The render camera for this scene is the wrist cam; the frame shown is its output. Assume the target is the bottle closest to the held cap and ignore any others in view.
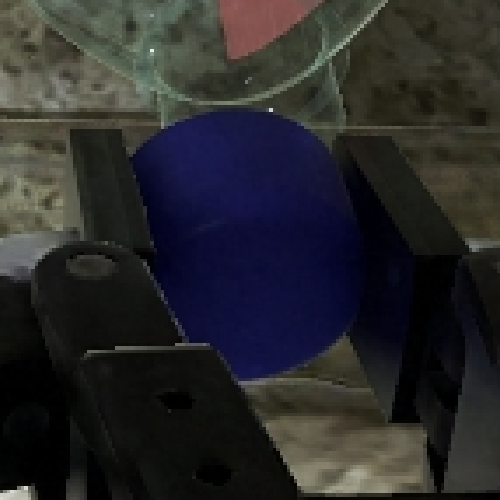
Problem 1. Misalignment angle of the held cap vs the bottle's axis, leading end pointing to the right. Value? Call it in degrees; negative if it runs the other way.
-3
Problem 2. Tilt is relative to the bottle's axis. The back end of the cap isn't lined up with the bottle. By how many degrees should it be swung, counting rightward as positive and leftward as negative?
-3°
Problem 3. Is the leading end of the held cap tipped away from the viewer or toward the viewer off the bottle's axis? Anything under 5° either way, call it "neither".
Away
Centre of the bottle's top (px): (253, 133)
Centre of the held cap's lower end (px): (225, 205)
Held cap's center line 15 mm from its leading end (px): (242, 279)
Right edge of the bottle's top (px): (346, 117)
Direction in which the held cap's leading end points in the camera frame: [-0.02, -0.57, 0.82]
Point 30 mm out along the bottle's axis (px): (285, 302)
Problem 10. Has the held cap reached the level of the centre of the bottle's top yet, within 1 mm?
No
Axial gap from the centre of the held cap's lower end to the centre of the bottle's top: 12.9 mm
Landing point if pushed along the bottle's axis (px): (214, 138)
